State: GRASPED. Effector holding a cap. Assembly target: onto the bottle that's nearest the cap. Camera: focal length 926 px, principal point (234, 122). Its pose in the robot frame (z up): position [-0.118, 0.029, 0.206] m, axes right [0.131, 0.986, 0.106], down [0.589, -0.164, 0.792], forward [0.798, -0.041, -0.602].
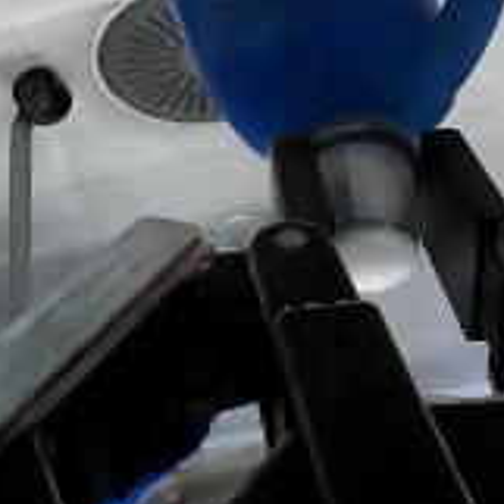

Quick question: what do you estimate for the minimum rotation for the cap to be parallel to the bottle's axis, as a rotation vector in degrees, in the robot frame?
[-5, 12, 0]
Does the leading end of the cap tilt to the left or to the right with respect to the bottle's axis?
right
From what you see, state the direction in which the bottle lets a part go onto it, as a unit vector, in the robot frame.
[0.00, 0.00, -1.00]
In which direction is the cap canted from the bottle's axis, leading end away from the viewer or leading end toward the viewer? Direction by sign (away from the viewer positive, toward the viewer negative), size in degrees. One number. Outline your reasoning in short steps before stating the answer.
Leading end at (354, 164)
20 mm back along its center line: (364, 242)
If it were straight, that would be at (374, 254)
The difference has a component of 11.2 px toward the viewer
At about 2.65 px/mm, that's 11.2 / 2.65 = 4.2 mm
Its back end leans asin(4.2 / 20) = 12° that way, so its leading end points away from the viewer
Answer: 12
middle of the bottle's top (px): (350, 145)
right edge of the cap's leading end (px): (422, 152)
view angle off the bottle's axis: 56°
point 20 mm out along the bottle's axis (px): (369, 232)
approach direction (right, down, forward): [-0.11, -0.79, 0.60]
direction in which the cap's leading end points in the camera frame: [0.01, -0.67, 0.75]
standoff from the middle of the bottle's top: 4.9 mm
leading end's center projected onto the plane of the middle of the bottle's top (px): (349, 143)
